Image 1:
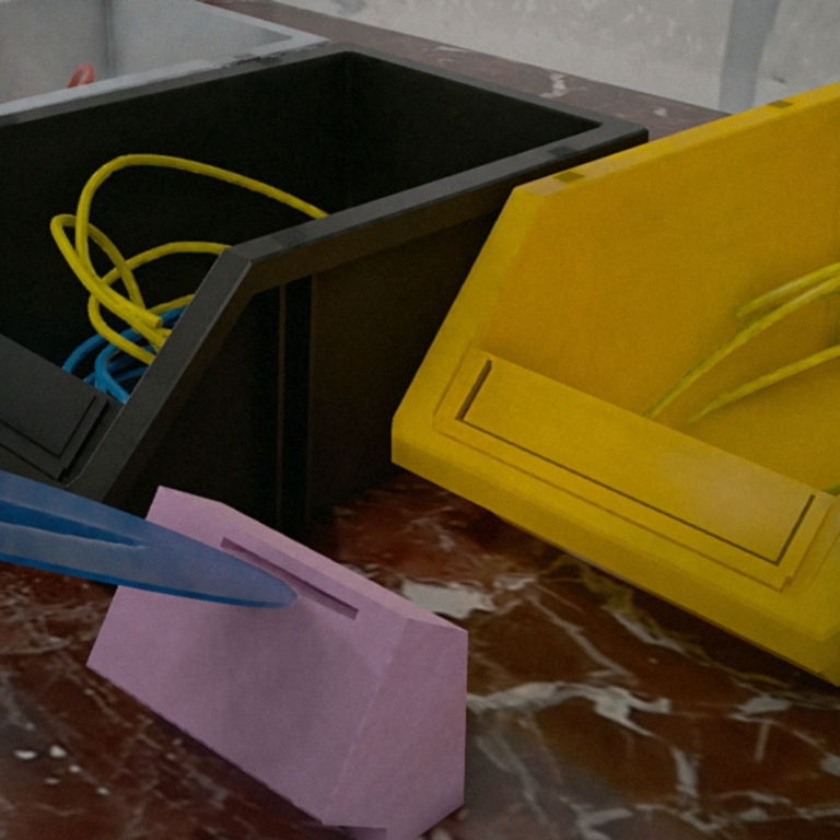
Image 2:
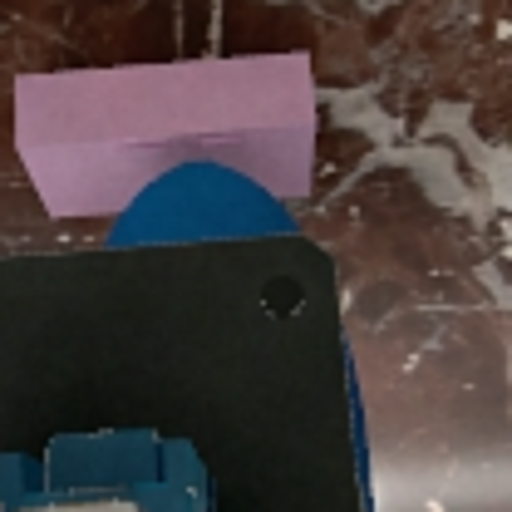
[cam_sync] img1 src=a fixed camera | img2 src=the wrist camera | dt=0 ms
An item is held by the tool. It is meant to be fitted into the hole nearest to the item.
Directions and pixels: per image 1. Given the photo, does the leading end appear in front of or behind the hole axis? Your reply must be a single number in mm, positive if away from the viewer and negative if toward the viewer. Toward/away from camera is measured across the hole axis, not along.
-0.5
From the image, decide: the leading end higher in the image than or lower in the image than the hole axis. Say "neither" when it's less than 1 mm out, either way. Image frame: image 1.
neither
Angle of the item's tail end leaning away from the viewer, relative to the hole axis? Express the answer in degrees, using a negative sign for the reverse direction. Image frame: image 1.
+1
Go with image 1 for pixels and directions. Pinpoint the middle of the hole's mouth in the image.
[285, 579]
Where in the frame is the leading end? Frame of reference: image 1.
[270, 577]
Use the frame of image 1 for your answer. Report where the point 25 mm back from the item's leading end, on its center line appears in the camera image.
[171, 552]
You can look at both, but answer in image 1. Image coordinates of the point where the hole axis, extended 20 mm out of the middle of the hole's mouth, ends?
[210, 561]
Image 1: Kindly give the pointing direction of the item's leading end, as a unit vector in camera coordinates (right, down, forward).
[0.58, 0.24, 0.78]
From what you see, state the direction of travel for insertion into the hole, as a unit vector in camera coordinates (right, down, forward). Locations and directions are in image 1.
[0.58, 0.23, 0.78]
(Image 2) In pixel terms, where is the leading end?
[197, 161]
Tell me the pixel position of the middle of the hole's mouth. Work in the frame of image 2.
[193, 142]
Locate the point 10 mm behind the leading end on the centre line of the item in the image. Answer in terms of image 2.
[199, 201]
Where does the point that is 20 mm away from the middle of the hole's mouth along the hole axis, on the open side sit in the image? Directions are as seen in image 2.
[199, 222]
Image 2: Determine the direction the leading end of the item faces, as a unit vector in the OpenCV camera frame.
[-0.08, -0.94, 0.32]
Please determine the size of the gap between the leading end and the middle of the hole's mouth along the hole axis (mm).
4.8
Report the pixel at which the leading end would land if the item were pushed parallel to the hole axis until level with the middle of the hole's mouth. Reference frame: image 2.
[195, 142]
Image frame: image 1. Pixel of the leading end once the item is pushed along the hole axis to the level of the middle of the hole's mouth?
[287, 581]
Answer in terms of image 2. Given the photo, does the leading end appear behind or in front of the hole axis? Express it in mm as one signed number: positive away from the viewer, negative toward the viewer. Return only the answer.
+0.2
